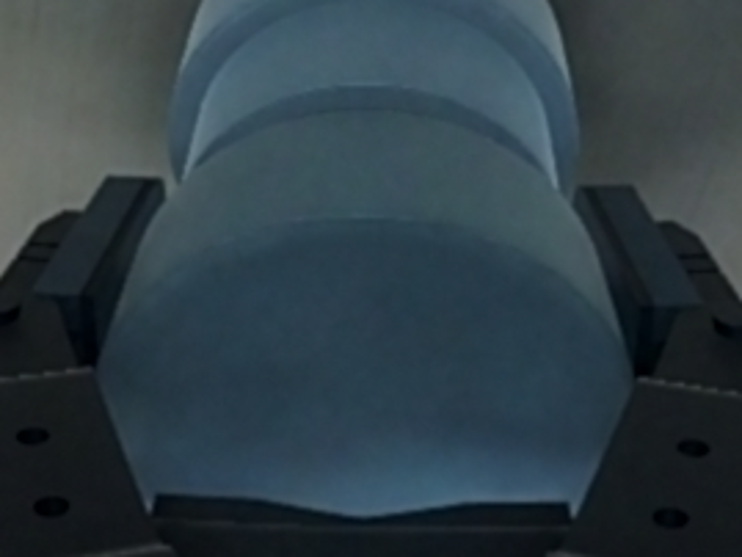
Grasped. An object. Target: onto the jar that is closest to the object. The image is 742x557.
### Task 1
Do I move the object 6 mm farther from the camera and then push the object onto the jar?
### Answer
No. That move goes the wrong way. Tilt the object's tail end 10° farther from the camera, pivoting on its leading end. Shift the object 6 mm closer to the camera. Then push it straight on.
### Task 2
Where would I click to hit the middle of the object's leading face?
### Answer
[366, 329]
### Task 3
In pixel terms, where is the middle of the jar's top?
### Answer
[368, 249]
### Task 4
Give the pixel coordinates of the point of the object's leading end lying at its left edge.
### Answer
[128, 316]
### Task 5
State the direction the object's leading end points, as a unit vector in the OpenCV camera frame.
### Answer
[0.01, -0.29, 0.96]
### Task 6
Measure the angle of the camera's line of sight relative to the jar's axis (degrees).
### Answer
39°
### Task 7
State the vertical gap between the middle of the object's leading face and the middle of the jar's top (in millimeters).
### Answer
7 mm
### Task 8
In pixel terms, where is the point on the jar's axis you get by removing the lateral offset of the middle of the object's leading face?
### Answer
[366, 288]
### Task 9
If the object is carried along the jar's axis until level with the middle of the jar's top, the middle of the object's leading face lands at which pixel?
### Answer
[368, 289]
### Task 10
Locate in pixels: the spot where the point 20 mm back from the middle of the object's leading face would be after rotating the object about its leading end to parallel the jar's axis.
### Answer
[361, 464]
